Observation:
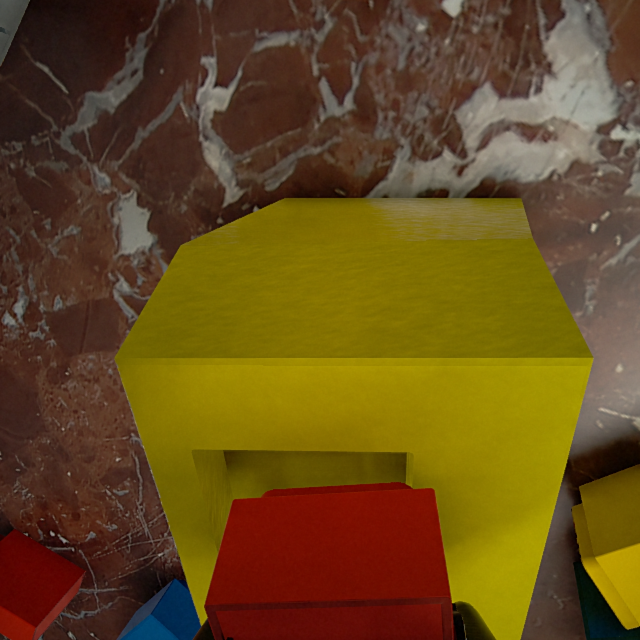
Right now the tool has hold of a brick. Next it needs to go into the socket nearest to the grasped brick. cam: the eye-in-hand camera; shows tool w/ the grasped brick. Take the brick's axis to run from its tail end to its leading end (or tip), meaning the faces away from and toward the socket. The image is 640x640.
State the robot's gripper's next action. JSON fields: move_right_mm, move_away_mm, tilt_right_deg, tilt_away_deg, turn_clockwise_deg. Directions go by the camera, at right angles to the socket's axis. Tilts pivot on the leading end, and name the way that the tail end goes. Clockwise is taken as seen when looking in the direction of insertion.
{"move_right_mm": -7.3, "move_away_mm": 0.3, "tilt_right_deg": 0, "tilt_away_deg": 7, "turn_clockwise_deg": 5}
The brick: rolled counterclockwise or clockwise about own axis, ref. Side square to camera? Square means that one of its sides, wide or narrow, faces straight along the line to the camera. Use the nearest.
counterclockwise
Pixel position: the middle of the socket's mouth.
(311, 548)
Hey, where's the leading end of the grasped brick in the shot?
(349, 572)
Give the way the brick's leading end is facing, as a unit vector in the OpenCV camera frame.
[0.06, -0.46, 0.89]
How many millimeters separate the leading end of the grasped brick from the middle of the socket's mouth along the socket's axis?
4 mm
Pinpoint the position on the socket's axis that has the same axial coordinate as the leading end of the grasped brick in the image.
(309, 570)
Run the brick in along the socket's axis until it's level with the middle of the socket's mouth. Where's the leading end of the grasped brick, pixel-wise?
(349, 550)
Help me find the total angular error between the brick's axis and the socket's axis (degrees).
7
